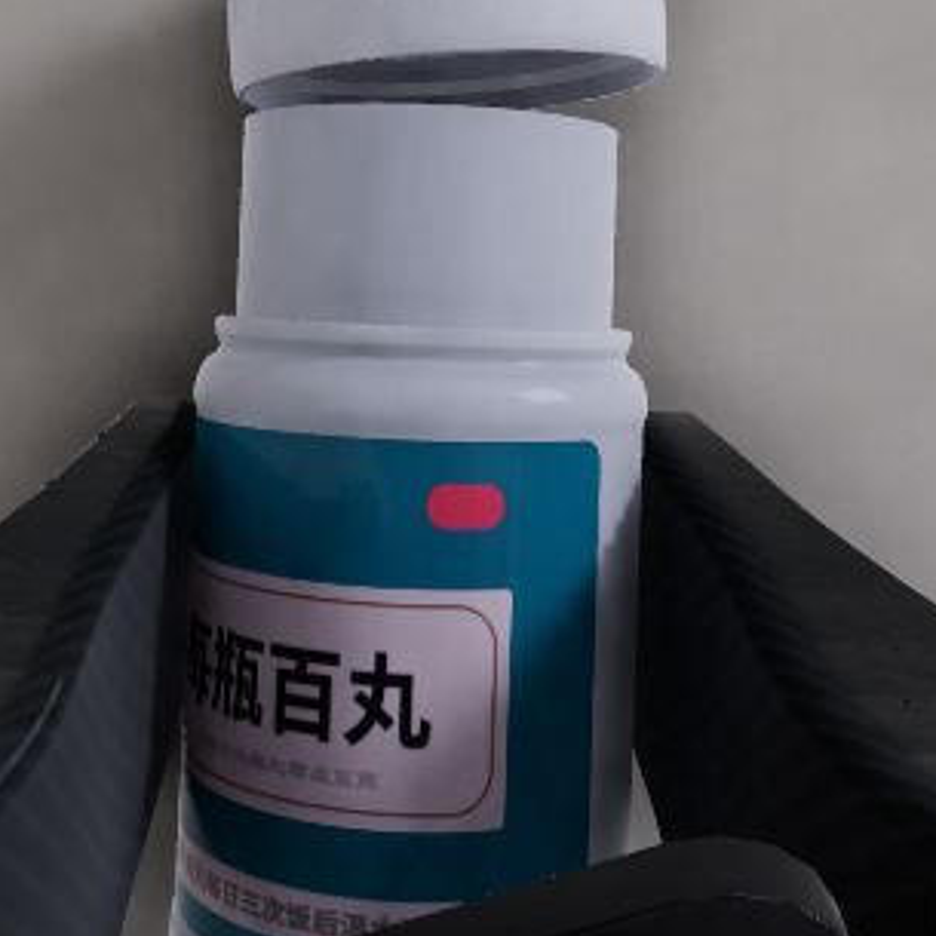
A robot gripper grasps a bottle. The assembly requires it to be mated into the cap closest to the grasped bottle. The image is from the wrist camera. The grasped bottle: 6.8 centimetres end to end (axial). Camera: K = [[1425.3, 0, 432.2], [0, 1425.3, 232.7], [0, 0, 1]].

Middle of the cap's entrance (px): (449, 87)
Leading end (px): (431, 129)
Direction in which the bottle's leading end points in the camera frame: [0.04, -1.00, 0.04]
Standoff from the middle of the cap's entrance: 3.3 mm
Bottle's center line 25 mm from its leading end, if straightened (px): (448, 434)
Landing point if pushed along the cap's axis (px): (428, 89)
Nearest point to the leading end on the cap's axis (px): (452, 127)
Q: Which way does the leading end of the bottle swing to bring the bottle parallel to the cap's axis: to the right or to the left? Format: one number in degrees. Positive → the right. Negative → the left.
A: -5.4
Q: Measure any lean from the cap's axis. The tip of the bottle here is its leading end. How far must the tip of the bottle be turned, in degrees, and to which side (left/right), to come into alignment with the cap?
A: 5.4 degrees, left
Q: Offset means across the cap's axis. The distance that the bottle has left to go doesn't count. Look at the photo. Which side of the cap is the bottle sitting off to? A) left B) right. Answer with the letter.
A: A
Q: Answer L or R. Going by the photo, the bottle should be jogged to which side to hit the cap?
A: R
